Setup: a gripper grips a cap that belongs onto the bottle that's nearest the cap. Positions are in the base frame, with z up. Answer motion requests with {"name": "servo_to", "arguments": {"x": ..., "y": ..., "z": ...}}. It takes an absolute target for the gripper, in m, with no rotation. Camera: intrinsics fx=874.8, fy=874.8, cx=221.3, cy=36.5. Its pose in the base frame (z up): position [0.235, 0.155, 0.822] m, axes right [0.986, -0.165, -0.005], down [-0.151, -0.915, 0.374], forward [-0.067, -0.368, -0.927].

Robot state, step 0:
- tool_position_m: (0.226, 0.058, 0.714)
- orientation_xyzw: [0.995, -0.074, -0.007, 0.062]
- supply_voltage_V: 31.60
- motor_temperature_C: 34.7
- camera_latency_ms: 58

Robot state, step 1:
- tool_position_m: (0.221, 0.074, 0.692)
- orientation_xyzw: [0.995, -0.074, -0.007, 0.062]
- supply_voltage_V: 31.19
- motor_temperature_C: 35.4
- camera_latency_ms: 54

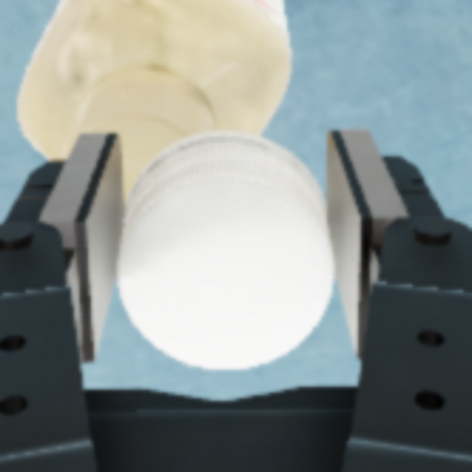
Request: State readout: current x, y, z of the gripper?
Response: (0.221, 0.074, 0.692)
